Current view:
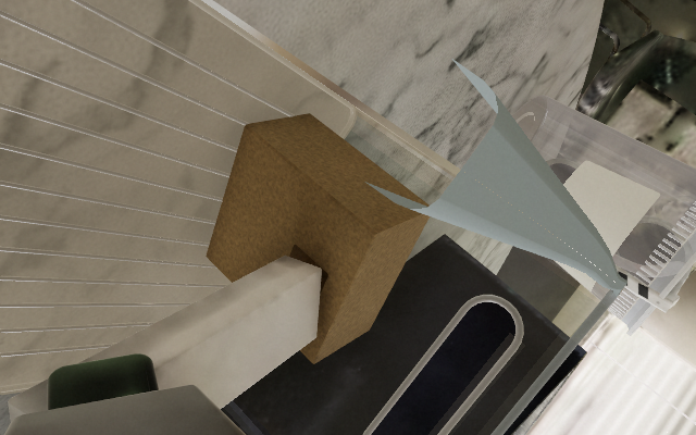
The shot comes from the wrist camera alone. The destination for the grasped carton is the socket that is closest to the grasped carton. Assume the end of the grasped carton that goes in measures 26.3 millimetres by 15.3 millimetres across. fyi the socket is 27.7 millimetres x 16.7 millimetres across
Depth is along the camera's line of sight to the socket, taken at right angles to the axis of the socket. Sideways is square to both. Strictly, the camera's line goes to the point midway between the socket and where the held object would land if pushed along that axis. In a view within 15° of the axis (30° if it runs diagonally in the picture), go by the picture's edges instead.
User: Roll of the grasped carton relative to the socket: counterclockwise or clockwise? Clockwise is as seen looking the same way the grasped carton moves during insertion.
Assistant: counterclockwise
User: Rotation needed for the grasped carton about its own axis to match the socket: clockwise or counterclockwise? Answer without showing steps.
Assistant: clockwise
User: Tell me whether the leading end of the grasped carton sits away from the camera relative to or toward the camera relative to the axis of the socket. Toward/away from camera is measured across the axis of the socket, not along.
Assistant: toward
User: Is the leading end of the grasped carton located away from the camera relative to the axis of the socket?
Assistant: no
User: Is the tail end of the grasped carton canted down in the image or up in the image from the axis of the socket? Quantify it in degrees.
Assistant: down, 4°
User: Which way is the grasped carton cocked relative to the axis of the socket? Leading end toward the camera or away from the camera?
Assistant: away
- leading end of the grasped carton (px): x=301, y=296
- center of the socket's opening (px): x=298, y=288
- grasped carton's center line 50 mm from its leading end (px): x=193, y=364
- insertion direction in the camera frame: [0.62, -0.24, 0.74]
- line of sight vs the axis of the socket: 49°
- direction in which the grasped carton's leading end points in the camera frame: [0.52, -0.27, 0.81]
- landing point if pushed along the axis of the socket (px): x=307, y=293
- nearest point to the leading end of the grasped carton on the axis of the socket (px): x=293, y=291
